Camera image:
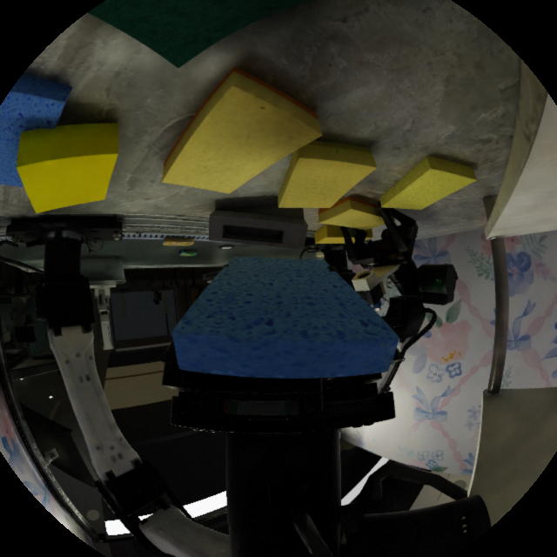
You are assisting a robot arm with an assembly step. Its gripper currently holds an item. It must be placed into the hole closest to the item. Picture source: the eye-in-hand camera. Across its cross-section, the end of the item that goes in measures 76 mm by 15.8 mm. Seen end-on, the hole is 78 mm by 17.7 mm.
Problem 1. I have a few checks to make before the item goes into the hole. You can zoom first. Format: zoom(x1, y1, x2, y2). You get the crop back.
zoom(40, 100, 380, 440)
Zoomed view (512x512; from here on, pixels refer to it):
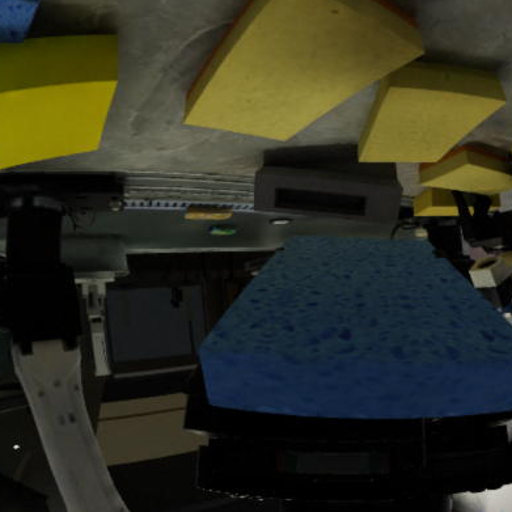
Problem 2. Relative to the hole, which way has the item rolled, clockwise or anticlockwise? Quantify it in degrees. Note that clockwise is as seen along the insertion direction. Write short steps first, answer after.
Across its leading end, its midline runs from [290, 248] to [427, 254]
Matched to the hole, that would run from [290, 243] to [426, 259]
So it's rolled about 5° anticlockwise
So: 5 deg anticlockwise
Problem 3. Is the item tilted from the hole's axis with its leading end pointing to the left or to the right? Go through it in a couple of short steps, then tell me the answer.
Leading end at [359, 251]
50 mm back along its center line: [362, 281]
If it were straight, that would be at [365, 301]
The difference has a component of 4.4 px to the left
At about 2.46 px/mm, that's 4.4 / 2.46 = 1.8 mm
Its rear end leans asin(1.8 / 50) = 2° that way, so its leading end points to the right
So: right
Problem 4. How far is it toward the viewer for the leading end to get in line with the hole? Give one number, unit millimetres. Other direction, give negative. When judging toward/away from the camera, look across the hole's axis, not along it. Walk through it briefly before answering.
Leading end at [359, 251], hole at [320, 201]
Gap along the axis ≈ 108.4 mm
Pushed straight in, it lands at [353, 198]
Its miss has a component of 5.2 px toward the viewer
Scale that way ≈ 1.14 px/mm
Offset = 5.2 / 1.14 = 4.6 mm
So: -4.6
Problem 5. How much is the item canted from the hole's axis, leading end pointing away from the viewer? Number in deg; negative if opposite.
+10
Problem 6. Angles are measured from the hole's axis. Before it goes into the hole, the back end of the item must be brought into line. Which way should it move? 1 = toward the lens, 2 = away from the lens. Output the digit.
2
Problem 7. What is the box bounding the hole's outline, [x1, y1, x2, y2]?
[273, 187, 367, 216]
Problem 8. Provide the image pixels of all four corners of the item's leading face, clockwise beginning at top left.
[290, 234], [429, 240], [426, 267], [290, 262]
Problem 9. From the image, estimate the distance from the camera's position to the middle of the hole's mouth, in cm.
28.7 cm
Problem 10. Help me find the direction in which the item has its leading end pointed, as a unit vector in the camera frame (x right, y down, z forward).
[-0.02, -0.29, 0.96]
